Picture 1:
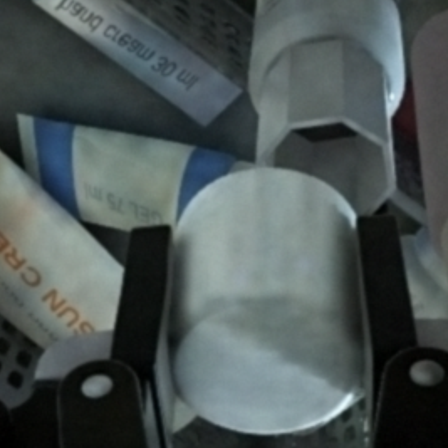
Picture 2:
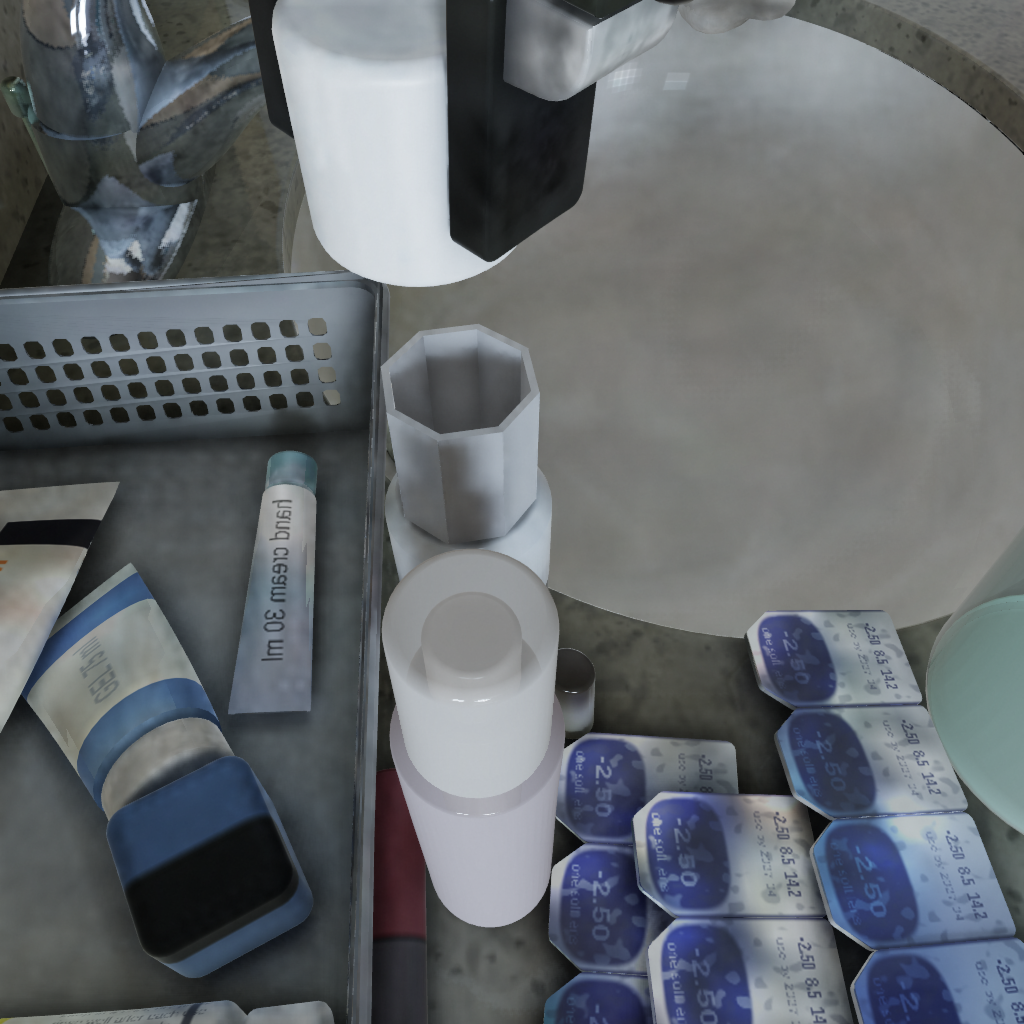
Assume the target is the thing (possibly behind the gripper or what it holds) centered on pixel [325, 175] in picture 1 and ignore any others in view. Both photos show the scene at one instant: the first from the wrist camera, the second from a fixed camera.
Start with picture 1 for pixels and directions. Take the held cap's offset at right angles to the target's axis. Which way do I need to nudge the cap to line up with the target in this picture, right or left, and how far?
Right, 11 mm
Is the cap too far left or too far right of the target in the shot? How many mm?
Left, 11 mm
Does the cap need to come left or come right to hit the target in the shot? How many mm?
Right, 11 mm
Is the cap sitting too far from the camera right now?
No
